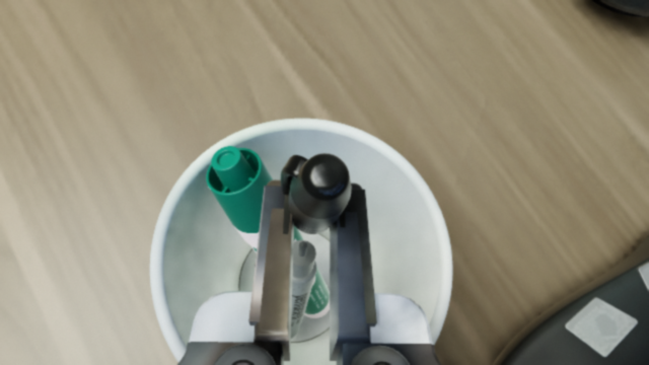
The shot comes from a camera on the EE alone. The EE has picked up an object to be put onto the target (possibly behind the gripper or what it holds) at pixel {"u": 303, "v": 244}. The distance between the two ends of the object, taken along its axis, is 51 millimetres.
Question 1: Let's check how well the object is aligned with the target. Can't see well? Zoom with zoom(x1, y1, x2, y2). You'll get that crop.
zoom(240, 140, 370, 270)
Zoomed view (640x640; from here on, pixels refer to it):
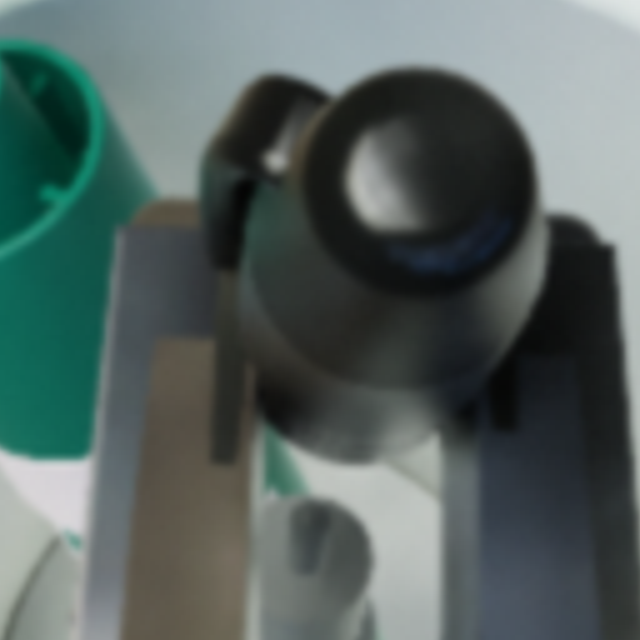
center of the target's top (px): (311, 517)
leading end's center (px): (357, 349)
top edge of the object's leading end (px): (358, 235)
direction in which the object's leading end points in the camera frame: [-0.06, 0.17, 0.98]
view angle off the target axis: 9°
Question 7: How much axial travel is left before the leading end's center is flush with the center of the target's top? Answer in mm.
Unclear from nearly end-on: about 14 to 28 mm. A look from the side would settle it.
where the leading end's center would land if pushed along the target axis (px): (335, 423)
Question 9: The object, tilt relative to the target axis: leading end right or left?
right
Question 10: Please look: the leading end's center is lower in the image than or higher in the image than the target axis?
higher
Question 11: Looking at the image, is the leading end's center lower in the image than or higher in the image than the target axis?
higher
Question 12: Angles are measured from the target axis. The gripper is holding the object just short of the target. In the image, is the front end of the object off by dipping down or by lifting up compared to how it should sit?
up
